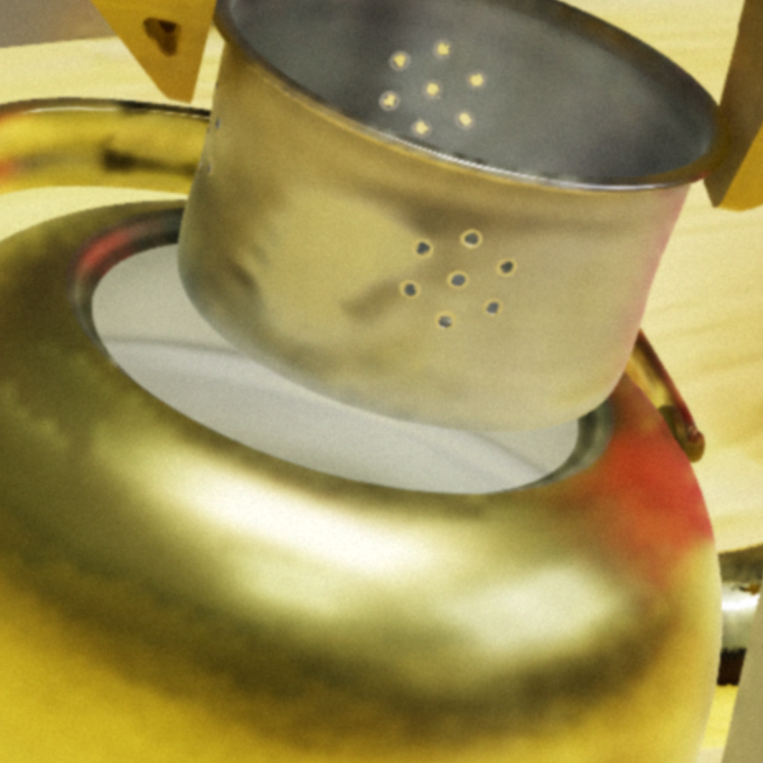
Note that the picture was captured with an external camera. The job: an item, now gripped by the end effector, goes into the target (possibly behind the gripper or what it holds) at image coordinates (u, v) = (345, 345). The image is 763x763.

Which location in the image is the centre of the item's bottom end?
(392, 332)
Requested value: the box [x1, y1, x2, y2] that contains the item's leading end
[186, 231, 598, 441]
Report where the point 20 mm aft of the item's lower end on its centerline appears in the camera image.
(429, 207)
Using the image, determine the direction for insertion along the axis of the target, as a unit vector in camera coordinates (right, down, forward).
[-0.26, 0.86, 0.43]
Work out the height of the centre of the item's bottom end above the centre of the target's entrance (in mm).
1.7
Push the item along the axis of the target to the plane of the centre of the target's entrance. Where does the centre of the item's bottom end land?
(389, 342)
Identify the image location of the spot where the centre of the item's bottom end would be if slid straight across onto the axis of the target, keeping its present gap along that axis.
(348, 334)
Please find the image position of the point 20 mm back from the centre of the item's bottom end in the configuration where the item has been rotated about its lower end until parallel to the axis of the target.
(430, 207)
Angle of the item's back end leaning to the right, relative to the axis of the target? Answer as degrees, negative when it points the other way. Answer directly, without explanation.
0
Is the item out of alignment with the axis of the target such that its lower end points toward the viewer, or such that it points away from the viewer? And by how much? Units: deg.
0 degrees
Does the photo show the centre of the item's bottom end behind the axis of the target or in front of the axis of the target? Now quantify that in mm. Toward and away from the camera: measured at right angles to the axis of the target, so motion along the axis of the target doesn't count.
5.0 mm behind
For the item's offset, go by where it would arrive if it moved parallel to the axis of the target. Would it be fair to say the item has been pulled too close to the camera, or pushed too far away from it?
pushed
